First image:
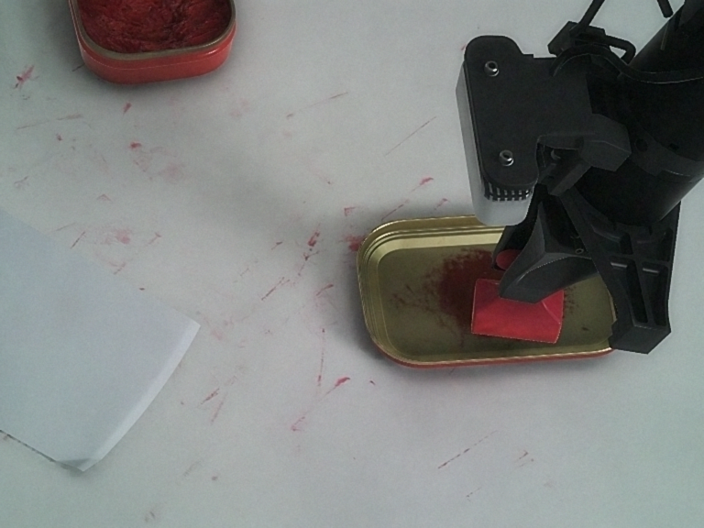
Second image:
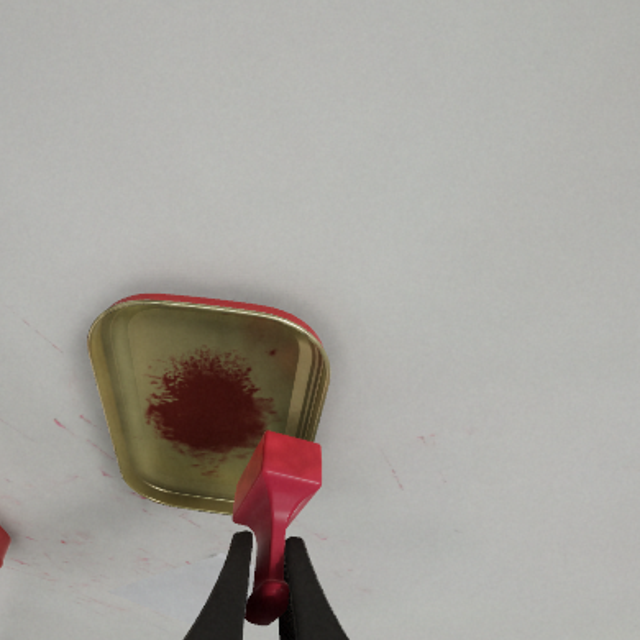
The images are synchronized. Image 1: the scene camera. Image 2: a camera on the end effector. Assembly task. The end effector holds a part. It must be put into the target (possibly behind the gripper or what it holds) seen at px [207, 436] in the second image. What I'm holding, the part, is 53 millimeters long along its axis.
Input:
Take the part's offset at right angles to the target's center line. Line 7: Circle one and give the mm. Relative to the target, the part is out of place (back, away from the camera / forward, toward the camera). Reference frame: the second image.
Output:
Forward, toward the camera, 3.7 mm
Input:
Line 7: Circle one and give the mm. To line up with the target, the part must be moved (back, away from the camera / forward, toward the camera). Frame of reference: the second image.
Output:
Back, away from the camera, 3.7 mm
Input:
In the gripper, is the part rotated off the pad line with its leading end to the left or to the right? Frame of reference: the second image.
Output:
right
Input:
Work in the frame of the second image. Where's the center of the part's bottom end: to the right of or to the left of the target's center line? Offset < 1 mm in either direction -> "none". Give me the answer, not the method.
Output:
right
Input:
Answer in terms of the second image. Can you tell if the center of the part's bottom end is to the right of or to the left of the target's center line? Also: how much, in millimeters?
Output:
28.6 mm right
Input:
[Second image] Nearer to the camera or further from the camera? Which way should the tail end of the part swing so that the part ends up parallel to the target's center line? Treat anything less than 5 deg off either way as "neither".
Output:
neither
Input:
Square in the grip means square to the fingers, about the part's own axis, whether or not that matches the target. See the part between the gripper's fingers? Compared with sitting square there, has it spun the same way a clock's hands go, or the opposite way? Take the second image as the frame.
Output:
It has spun the same way as a clock's hands, by 13°.
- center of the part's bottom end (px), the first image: (514, 320)
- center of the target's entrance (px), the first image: (497, 284)
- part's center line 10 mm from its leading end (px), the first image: (517, 308)
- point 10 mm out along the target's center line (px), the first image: (499, 272)
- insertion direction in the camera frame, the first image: [-0.07, 0.58, 0.81]
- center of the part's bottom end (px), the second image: (276, 464)
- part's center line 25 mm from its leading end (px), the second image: (271, 528)
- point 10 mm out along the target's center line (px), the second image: (203, 457)
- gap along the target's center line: 10.7 mm
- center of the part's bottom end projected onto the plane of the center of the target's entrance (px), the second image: (277, 441)
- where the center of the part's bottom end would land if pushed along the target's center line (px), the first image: (512, 333)
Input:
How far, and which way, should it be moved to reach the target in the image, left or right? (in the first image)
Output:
11.9 mm left
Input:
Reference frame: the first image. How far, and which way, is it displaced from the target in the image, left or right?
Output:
11.9 mm right
